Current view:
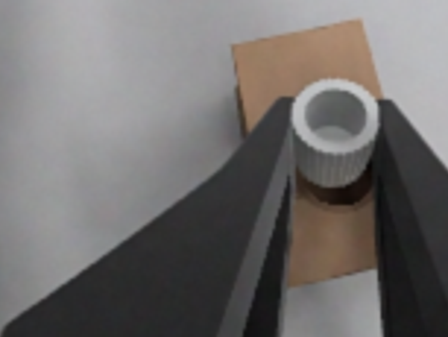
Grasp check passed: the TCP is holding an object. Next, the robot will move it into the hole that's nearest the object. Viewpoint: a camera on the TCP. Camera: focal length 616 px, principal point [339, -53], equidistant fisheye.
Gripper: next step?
Tilt the object's rear end 2.0° left and 17.8° down in the image, pivoting on its leading end. Move the object 2.1 mm right and 0.6 mm down in the image. Then guide it straight in.
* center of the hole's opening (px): [339, 167]
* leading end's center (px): [330, 157]
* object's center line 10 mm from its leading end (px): [333, 132]
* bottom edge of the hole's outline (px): [339, 205]
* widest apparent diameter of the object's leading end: 73 px
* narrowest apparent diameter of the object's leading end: 63 px
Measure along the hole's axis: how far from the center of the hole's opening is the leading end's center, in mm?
Unclear from nearly end-on: roughly 8 to 22 mm. A side view would settle it.
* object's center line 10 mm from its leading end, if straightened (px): [332, 147]
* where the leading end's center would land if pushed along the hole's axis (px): [329, 165]
